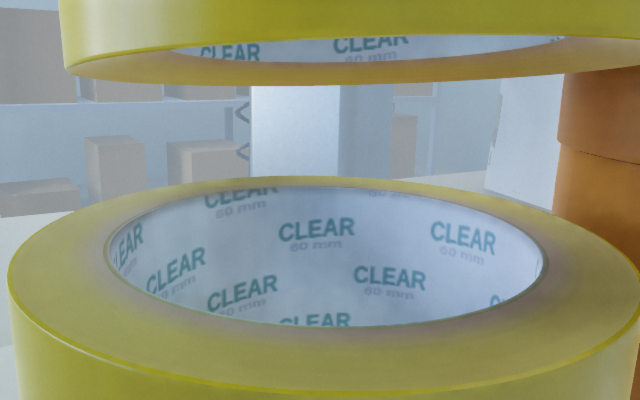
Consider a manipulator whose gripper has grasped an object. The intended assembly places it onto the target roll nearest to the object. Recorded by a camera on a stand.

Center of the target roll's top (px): [325, 232]
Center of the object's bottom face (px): [364, 72]
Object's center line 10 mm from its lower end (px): [364, 25]
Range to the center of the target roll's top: 11.8 cm
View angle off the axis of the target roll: 73°
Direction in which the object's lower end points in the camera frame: [0.02, 0.99, 0.15]
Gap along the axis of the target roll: 32.2 mm
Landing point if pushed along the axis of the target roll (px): [358, 215]
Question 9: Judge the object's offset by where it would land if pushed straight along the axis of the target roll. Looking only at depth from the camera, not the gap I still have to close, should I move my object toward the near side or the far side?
Toward the near side.
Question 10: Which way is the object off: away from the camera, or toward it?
away
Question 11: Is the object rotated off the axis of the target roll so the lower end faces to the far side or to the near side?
Near side
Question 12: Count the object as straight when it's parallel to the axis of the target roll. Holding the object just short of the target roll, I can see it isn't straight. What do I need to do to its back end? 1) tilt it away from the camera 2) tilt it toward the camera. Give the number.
2
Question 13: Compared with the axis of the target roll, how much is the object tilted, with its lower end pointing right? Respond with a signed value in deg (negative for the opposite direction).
3
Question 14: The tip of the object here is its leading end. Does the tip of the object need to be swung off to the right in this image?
No.
